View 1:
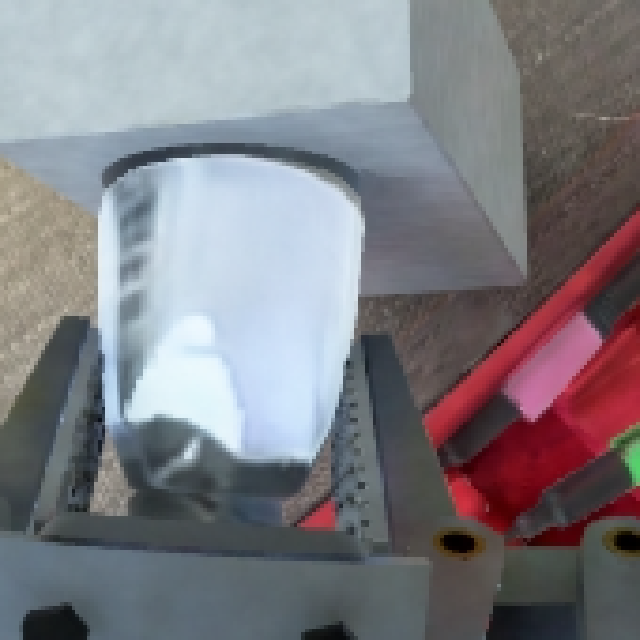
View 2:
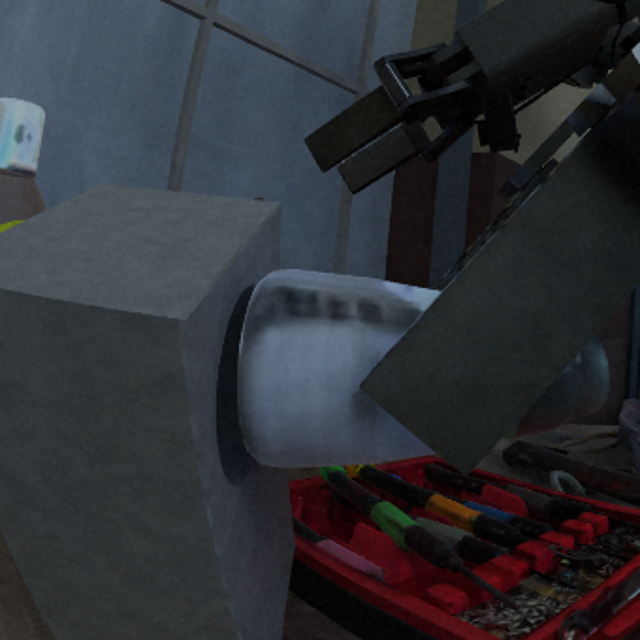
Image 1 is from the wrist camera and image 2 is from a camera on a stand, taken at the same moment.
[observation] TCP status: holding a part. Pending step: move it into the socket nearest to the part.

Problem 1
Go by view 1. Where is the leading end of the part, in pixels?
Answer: (231, 193)
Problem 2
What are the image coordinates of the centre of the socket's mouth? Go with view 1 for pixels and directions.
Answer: (230, 184)
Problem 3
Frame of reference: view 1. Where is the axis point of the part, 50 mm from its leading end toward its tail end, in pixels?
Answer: (217, 497)
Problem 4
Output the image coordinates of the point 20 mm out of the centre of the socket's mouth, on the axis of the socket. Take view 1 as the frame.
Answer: (225, 299)
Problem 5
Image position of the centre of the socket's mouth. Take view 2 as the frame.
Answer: (245, 384)
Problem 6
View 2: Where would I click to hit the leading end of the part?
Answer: (259, 365)
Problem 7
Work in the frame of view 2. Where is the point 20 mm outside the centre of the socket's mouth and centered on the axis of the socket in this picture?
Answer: (339, 394)
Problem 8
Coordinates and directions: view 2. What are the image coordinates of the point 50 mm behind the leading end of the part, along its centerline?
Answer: (498, 380)
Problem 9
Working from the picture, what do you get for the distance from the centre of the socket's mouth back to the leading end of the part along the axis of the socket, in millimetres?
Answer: 3 mm
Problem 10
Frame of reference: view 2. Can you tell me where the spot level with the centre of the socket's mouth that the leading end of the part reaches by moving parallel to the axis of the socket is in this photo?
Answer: (246, 363)
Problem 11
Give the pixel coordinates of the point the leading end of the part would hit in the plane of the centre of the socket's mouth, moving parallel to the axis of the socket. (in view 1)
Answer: (232, 176)
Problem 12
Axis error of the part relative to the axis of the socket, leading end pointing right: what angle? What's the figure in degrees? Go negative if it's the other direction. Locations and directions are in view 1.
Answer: 0
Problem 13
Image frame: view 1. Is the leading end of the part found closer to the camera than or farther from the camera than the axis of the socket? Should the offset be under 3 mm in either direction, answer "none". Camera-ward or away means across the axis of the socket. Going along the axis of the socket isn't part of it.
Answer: Closer
